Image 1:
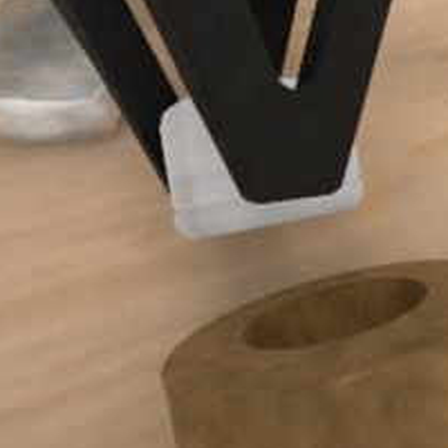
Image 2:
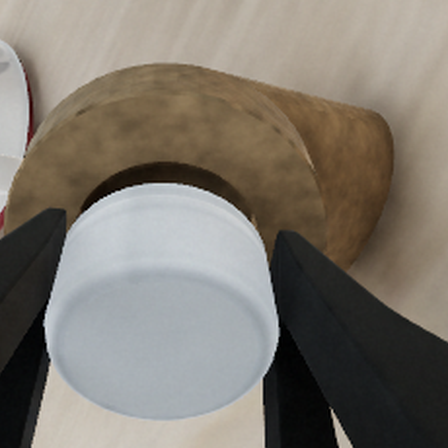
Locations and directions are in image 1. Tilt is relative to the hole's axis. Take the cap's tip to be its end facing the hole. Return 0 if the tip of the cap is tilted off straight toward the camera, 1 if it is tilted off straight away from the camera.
0
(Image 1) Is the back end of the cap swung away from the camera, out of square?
Yes
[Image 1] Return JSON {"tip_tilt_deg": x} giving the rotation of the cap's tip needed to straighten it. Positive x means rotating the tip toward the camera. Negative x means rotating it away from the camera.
{"tip_tilt_deg": -2}
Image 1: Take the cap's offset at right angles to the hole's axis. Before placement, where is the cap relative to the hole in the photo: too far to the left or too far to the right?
It's too far to the left.
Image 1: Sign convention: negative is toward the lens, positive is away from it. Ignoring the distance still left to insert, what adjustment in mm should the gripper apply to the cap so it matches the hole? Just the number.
4.3
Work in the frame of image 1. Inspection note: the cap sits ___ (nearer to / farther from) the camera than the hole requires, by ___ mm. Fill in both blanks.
Nearer to, 4.3 mm
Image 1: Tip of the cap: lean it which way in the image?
Right
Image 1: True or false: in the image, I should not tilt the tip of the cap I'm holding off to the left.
True
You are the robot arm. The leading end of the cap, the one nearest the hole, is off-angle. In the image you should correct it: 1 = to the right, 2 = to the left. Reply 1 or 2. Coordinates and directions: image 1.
1
